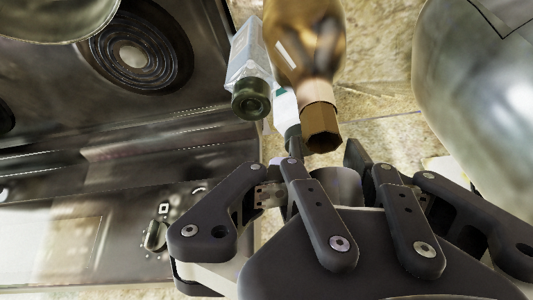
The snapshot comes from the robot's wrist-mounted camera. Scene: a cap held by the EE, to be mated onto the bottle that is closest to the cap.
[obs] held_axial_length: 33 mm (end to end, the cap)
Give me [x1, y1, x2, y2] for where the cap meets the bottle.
[270, 100, 410, 240]
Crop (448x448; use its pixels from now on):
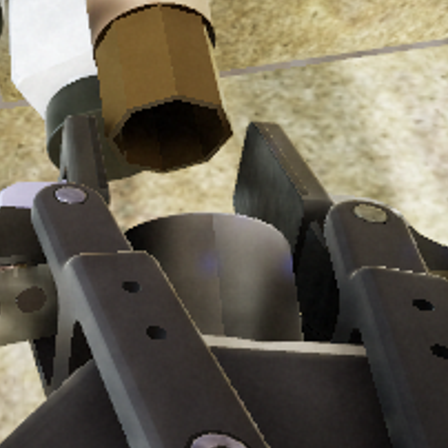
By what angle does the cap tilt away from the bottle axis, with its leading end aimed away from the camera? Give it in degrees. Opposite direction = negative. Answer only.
-5
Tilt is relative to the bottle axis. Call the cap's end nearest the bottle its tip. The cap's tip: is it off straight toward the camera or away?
Toward, by 5°.
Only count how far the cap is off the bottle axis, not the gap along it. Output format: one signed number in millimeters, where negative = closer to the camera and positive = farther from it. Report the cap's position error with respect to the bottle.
-4.0
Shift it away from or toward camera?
Away
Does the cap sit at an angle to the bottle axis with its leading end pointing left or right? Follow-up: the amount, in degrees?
right, 5 deg
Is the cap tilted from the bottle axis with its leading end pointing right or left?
right
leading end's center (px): [196, 248]
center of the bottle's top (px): [169, 137]
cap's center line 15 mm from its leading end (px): [202, 330]
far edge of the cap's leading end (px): [202, 282]
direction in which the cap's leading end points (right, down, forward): [0.06, -0.85, 0.52]
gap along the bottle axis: 28.8 mm
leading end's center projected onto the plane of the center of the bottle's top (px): [172, 123]
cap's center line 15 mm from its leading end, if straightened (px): [211, 326]
